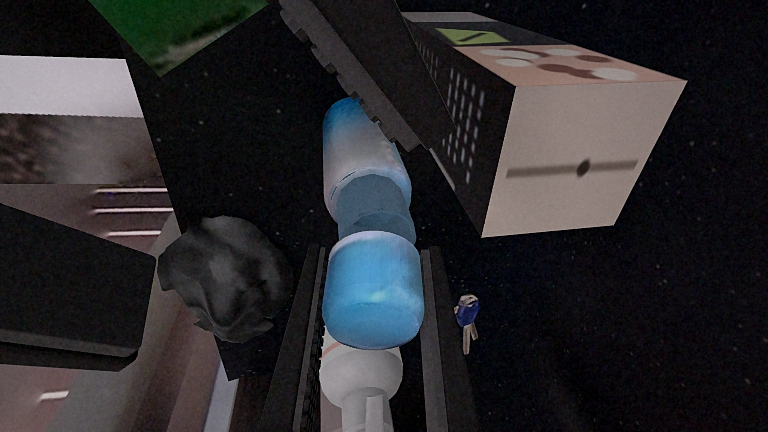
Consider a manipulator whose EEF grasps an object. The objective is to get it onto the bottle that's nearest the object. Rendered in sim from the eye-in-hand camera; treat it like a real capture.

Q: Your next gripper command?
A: Tilt the object's back end 9 degrees to the right and 5 degrees toward the viewer, pivoting on its leading end. Move the object 3 mm to the right and 7 mm toward the viewer. Then guide it straight on.
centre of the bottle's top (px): (378, 241)
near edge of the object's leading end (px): (367, 230)
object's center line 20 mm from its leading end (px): (373, 303)
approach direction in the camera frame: [-0.15, -0.58, 0.80]
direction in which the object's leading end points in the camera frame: [0.00, -0.67, 0.74]
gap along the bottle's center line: 5 mm
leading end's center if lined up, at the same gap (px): (380, 249)
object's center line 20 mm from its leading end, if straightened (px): (381, 300)
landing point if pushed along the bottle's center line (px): (373, 255)
